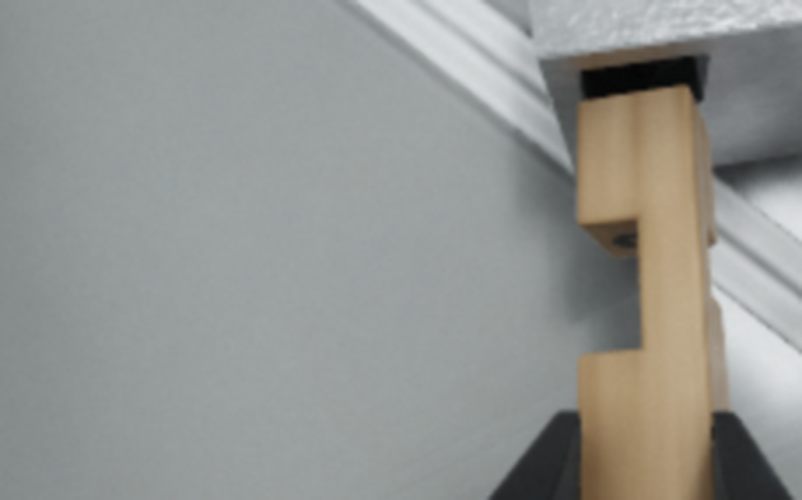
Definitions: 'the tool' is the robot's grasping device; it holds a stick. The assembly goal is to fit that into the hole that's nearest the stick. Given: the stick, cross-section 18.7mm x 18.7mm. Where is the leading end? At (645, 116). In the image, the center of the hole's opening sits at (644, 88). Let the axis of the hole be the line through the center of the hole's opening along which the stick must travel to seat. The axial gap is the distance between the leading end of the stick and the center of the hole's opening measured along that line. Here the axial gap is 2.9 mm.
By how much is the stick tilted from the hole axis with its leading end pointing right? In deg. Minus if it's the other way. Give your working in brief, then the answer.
Leading end at (645, 116)
50 mm back along its center line: (658, 427)
If it were straight, that would be at (694, 425)
The difference has a component of 34.6 px left
At about 6.86 px/mm, that's 34.6 / 6.86 = 5.0 mm
Its rear end leans asin(5.0 / 50) = 6° that way, so its leading end points right
Answer: 6

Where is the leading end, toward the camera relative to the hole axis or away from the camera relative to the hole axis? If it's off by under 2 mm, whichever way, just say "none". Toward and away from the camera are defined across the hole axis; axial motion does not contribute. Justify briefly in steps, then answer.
Leading end at (645, 116), hole at (644, 88)
Gap along the axis ≈ 2.9 mm
Pushed straight in, it lands at (643, 100)
Its miss has a component of 11.8 px away from the camera
Scale that way ≈ 2.26 px/mm
Offset = 11.8 / 2.26 = 5.2 mm
Answer: Away

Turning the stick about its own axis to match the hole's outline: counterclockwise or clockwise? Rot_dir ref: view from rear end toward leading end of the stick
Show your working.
Across its leading end, its midline runs from (593, 123) to (700, 107)
Matched to the hole, that would run from (590, 118) to (700, 113)
So it's rolled about 13° counterclockwise
Answer: Clockwise

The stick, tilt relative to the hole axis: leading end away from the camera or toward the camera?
Away

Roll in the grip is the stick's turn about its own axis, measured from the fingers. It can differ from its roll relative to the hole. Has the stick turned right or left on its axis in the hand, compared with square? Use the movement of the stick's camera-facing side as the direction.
Left

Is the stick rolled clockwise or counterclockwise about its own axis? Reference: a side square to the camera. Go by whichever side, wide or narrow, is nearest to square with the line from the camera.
Counterclockwise

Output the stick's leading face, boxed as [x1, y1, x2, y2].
[575, 81, 710, 145]

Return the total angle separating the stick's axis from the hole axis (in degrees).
9°
